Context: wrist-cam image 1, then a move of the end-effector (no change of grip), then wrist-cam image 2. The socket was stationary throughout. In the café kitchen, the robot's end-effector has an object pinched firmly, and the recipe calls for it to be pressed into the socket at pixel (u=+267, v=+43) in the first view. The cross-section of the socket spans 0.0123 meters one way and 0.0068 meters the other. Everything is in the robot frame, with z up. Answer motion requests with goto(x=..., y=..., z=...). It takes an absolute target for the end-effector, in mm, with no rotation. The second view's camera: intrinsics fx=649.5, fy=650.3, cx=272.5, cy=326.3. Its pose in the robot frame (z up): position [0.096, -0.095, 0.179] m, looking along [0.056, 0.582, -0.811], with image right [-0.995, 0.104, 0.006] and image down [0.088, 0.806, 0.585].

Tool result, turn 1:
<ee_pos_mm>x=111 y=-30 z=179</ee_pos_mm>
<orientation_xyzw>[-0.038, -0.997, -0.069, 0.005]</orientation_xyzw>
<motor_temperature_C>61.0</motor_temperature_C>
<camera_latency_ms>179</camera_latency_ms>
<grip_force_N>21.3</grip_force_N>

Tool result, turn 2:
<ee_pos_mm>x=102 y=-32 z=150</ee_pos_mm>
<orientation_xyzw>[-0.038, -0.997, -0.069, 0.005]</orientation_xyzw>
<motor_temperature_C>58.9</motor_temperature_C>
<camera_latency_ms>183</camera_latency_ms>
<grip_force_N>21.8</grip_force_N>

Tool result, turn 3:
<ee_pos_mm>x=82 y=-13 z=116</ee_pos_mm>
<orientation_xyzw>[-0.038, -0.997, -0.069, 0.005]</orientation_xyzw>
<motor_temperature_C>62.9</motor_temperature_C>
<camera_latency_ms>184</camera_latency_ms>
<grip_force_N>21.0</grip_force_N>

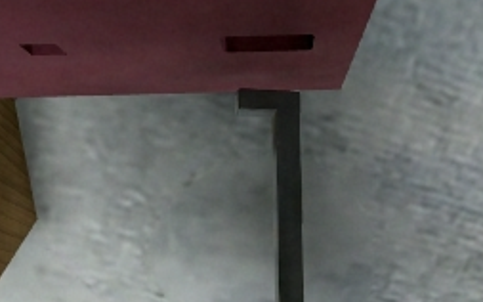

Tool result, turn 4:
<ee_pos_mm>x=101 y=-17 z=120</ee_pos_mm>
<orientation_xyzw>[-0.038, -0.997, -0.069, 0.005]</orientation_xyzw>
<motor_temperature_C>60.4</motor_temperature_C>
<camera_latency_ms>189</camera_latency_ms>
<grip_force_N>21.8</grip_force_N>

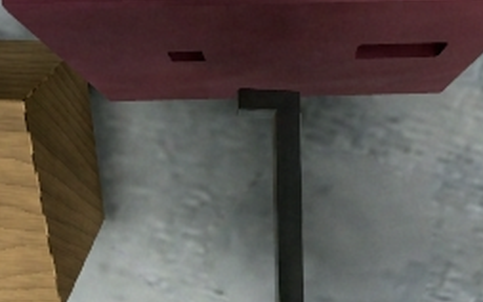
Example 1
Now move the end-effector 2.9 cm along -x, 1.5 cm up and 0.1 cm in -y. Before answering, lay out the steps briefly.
Now at x=101 y=-17 z=120
Move by x=-29 y=-1 z=15
x: 101 - 29 = 72
y: -17 - 1 = -18
z: 120 + 15 = 135
So: goto(x=72, y=-18, z=135)
